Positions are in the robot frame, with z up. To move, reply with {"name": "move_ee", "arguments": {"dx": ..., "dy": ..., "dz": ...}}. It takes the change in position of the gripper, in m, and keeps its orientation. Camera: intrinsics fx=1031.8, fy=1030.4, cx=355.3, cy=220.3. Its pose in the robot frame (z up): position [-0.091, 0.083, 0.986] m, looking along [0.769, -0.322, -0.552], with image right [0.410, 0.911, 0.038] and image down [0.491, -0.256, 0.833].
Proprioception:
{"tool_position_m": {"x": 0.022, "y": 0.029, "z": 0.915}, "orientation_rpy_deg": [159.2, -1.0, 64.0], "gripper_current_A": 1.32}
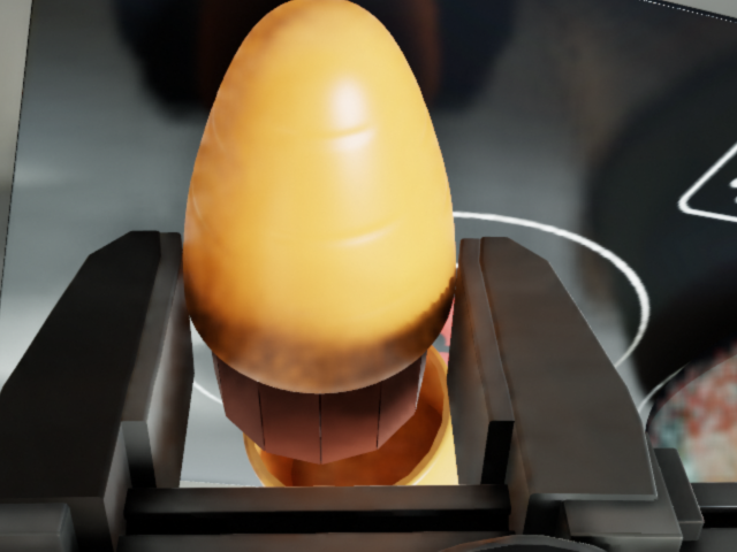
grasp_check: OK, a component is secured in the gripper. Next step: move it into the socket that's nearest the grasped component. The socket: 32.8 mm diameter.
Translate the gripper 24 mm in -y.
{"name": "move_ee", "arguments": {"dx": 0.000, "dy": -0.024, "dz": 0.000}}

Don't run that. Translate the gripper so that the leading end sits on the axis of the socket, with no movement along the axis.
{"name": "move_ee", "arguments": {"dx": 0.000, "dy": 0.000, "dz": -0.004}}
